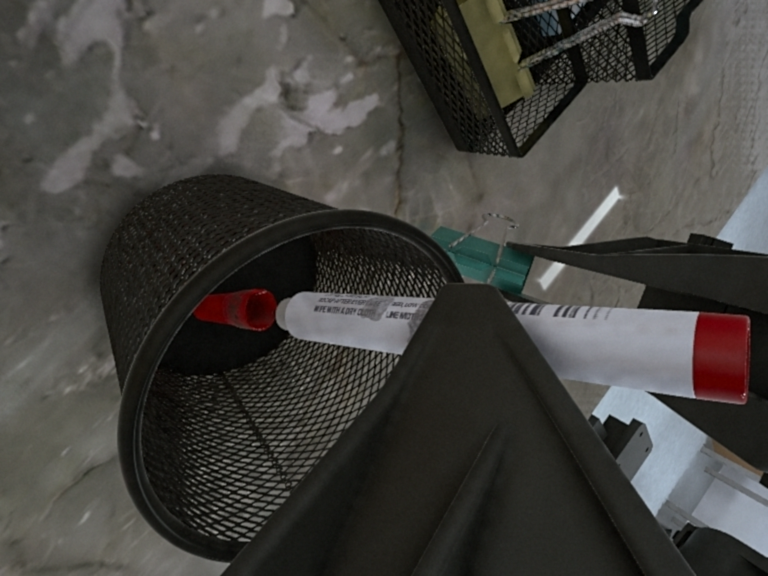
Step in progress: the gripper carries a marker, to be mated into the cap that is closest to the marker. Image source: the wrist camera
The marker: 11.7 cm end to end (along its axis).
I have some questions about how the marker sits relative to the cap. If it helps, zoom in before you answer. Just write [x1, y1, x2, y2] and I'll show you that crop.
[180, 190, 370, 380]
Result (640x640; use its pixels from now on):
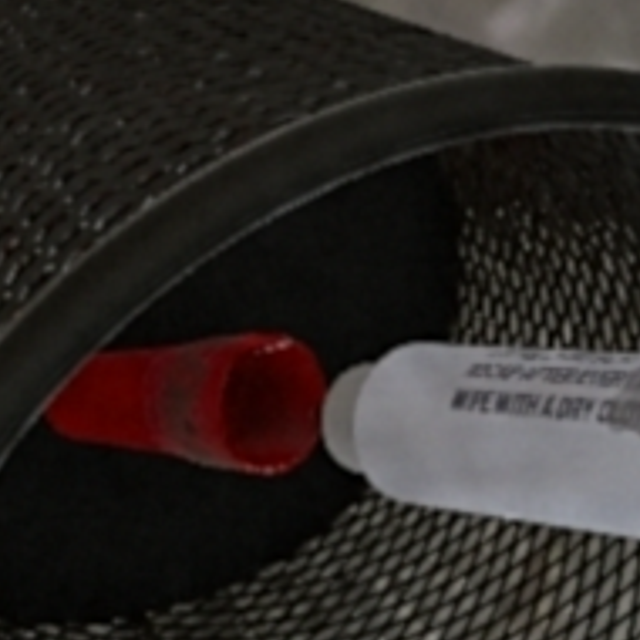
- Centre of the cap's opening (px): (274, 403)
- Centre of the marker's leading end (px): (314, 412)
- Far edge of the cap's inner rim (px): (322, 405)
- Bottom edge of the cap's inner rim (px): (270, 466)
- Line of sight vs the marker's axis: 35.8 degrees
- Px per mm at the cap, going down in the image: 9.9
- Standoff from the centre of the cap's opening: 12 mm
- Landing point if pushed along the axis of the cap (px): (229, 409)
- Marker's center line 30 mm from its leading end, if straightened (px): (559, 422)

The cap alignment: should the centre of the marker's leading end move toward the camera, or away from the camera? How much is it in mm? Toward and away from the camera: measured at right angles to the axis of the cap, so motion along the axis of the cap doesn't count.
Away, 6 mm

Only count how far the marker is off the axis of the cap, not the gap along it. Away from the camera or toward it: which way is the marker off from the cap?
toward

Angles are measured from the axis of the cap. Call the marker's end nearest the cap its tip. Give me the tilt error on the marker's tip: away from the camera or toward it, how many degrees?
Away from the camera, 5.1°

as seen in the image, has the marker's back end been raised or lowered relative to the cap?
it's been lowered.

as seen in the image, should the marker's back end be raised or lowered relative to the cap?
it should be raised.
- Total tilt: 5.6 degrees
